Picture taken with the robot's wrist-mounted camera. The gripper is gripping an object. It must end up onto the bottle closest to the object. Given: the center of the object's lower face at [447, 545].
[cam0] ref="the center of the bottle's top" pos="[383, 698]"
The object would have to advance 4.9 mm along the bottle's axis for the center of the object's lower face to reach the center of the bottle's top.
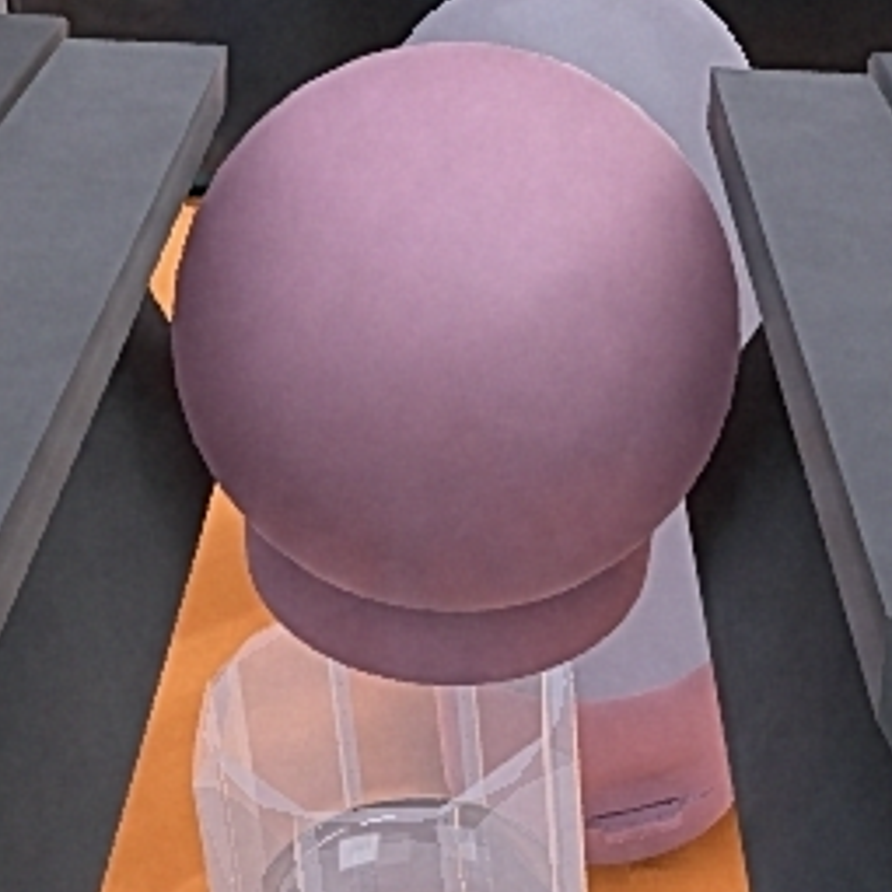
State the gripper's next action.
Tilt the object's top 6° to the left and 5° away from the viewer, pivoting on its lower end. Shift the object 4 mm to the left and 5 mm toward the viewer. Then push it straight on.
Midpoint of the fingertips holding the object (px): [459, 279]
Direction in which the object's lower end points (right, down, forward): [-0.05, 0.84, 0.54]
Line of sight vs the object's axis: 49°
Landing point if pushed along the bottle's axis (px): [455, 626]
